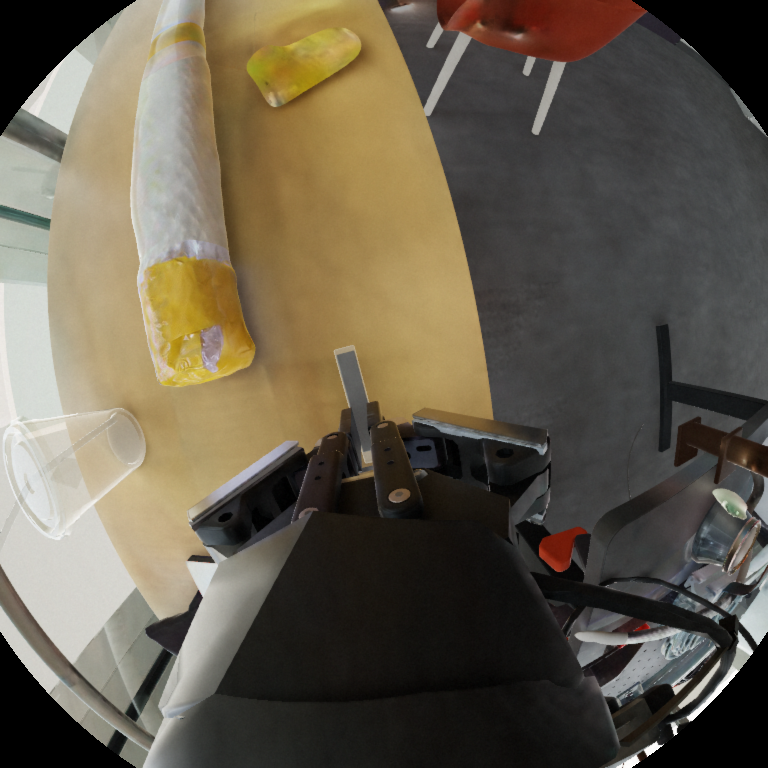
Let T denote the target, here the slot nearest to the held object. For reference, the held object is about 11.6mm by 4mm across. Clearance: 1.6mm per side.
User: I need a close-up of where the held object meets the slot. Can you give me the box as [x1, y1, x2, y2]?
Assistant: [320, 360, 440, 480]
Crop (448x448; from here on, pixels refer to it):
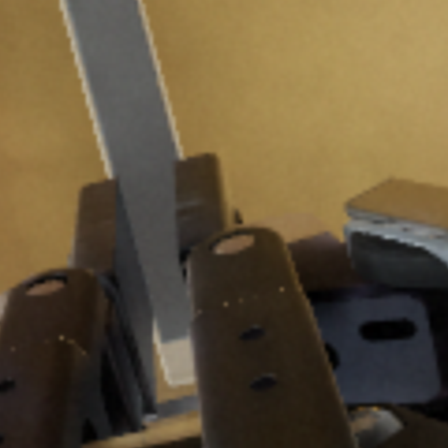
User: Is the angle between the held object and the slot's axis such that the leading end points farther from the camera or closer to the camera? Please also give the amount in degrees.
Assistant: 1.6° farther
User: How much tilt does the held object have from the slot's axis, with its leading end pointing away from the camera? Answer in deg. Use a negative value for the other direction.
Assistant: 1.6
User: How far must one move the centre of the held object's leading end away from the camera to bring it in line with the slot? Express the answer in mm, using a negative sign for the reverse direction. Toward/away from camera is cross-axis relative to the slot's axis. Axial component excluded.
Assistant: -0.5
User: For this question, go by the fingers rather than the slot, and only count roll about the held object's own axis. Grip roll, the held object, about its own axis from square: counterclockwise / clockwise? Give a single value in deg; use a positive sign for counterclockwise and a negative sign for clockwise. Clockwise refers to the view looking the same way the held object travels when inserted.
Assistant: -1.2
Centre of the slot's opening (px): (188, 403)
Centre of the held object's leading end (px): (204, 376)
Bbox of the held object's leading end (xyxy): [168, 363, 240, 389]
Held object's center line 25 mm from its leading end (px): (163, 231)
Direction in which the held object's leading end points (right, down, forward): [0.24, 0.96, 0.17]
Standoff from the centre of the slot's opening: 3.6 mm
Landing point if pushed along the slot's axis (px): (210, 395)
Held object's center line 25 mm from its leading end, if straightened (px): (160, 231)
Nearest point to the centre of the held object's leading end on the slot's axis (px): (181, 384)
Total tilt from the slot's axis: 2.0°
